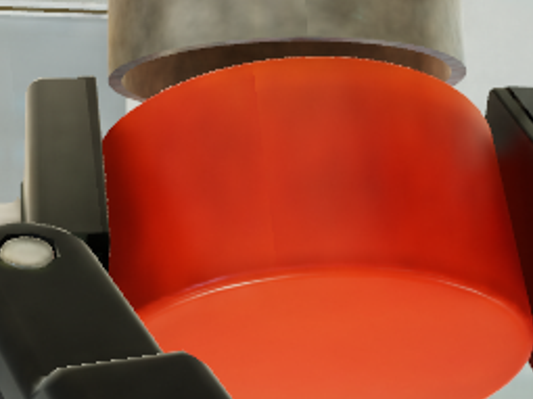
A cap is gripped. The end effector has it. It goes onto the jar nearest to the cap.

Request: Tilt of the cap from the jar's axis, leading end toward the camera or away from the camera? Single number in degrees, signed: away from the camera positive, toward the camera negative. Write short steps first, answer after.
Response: If it were straight, the cap would be seen about 80° from end-on
It's seen about 59° from end-on
Its back end leans 80 - 59 = 21° toward the camera, so its leading end points away from the camera
=> 21

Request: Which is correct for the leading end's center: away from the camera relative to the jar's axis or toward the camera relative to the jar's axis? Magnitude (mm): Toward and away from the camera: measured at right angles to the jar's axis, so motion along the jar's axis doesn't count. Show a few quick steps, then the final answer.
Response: Leading end at (286, 167), jar at (282, 80)
Gap along the axis ≈ 9.0 mm
Pushed straight on, it lands at (283, 86)
Its miss has a component of 6.0 px away from the camera
Scale that way ≈ 2.02 px/mm
Offset = 6.0 / 2.02 = 3.0 mm
=> Away, 3.0 mm
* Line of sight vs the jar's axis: 77 degrees
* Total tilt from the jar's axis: 21 degrees
